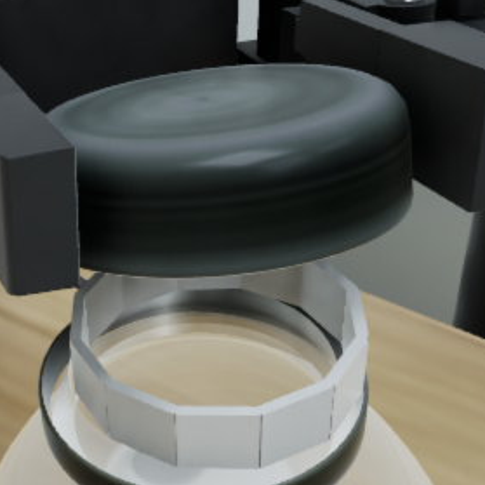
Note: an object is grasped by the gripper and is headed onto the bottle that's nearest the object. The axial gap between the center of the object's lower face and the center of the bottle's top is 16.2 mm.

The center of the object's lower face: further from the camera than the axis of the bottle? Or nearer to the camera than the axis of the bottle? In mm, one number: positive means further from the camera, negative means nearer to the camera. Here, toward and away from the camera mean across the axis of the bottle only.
-0.6
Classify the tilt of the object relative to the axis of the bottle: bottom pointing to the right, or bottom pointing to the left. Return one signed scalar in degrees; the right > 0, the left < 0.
4
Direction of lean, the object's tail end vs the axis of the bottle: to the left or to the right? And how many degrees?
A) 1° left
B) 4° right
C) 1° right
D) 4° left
D
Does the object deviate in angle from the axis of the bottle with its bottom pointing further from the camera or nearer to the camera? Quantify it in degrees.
Nearer, 17°
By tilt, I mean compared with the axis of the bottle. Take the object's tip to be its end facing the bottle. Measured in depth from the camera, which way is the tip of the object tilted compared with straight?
Toward the camera
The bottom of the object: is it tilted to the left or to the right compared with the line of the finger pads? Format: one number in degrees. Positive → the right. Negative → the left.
1
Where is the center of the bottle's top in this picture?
[211, 315]
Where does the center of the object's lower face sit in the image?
[210, 211]
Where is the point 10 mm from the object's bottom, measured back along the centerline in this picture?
[203, 125]
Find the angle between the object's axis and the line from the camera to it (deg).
71°
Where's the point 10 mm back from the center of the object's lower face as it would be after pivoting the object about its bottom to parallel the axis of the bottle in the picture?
[209, 135]
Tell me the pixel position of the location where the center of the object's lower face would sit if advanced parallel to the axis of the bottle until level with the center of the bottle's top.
[210, 318]
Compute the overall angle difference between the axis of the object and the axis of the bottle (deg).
17°
